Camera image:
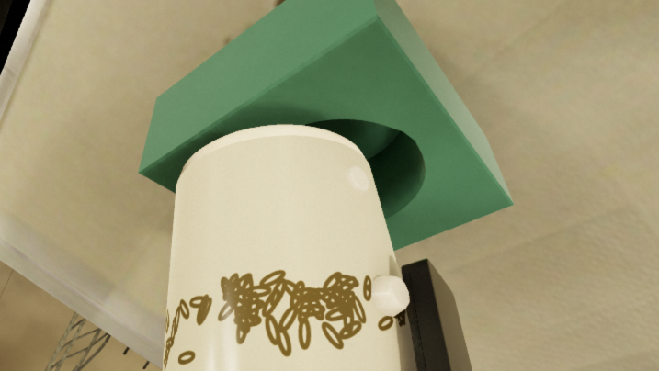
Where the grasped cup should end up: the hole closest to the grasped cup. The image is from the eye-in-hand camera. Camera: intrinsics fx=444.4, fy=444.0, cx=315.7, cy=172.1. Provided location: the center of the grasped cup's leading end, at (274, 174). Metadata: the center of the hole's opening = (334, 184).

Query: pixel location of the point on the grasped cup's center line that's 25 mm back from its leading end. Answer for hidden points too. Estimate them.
(282, 246)

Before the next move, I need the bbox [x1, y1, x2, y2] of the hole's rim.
[242, 119, 425, 232]

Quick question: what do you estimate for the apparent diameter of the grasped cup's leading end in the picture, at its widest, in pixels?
181

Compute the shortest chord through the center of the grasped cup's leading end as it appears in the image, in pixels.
90

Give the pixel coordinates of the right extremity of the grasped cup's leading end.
(362, 163)

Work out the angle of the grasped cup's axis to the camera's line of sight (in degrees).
60

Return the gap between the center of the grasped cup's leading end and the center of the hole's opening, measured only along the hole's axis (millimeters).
6.2

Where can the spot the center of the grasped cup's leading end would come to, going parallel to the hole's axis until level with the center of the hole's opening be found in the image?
(274, 160)

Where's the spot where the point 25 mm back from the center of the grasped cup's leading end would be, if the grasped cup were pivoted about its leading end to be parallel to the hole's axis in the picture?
(275, 240)

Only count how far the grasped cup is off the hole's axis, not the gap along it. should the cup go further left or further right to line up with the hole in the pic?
further right

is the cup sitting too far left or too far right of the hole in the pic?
too far left

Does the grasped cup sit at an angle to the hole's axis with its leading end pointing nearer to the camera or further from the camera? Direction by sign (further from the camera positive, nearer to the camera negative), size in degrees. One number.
-10

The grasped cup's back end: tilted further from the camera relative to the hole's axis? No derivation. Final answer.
Yes

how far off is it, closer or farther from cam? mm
closer, 15.5 mm

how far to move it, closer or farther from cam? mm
farther, 15.5 mm

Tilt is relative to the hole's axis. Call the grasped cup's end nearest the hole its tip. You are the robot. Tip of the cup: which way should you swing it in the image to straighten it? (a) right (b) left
a

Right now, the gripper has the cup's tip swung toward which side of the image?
Left
